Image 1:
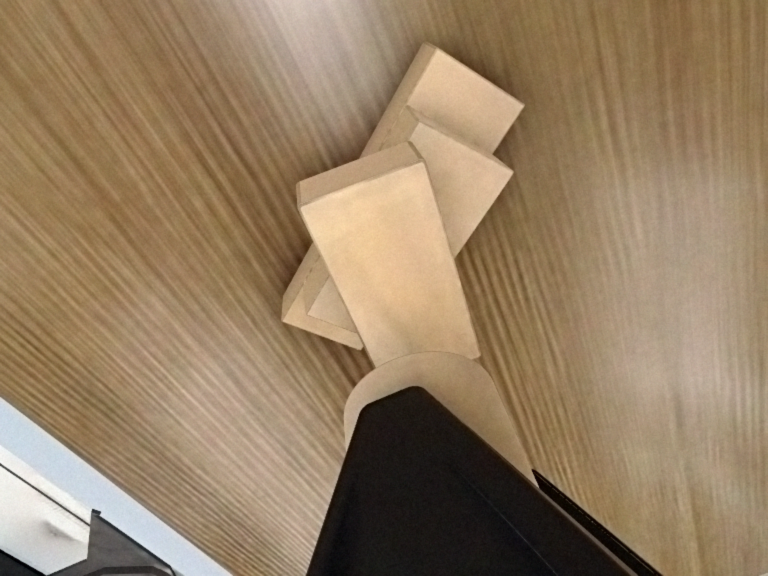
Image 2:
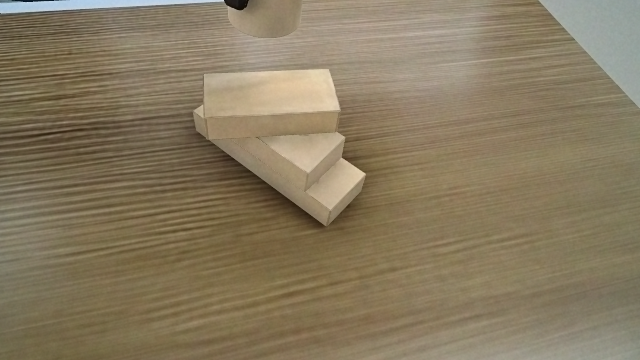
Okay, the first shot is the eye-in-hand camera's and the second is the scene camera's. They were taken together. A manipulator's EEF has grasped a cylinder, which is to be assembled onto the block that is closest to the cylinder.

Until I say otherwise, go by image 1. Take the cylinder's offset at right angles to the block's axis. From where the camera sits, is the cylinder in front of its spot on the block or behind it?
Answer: behind
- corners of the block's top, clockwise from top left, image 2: (202, 71), (330, 68), (342, 111), (203, 117)
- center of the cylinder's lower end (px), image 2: (264, 17)
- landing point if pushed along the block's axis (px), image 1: (389, 305)
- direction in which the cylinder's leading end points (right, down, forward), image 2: [-0.10, 0.63, 0.77]
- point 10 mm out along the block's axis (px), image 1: (409, 313)
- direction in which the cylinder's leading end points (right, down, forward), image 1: [-0.12, -0.54, 0.83]
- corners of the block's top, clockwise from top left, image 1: (296, 204), (427, 156), (481, 356), (381, 392)
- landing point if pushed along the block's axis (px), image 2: (264, 85)
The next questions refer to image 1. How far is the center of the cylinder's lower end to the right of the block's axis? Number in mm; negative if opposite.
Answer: -4
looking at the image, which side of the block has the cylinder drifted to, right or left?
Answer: left
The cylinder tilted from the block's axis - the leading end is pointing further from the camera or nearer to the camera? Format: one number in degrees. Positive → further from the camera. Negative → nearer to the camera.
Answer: 0
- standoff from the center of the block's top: 36 mm
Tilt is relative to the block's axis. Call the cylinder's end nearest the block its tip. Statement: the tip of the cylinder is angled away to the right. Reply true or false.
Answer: true
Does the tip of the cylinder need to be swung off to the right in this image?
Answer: No.
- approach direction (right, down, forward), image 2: [-0.11, 0.60, 0.79]
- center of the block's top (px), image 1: (401, 290)
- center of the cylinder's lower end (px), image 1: (420, 408)
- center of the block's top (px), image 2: (271, 91)
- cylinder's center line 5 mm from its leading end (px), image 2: (265, 6)
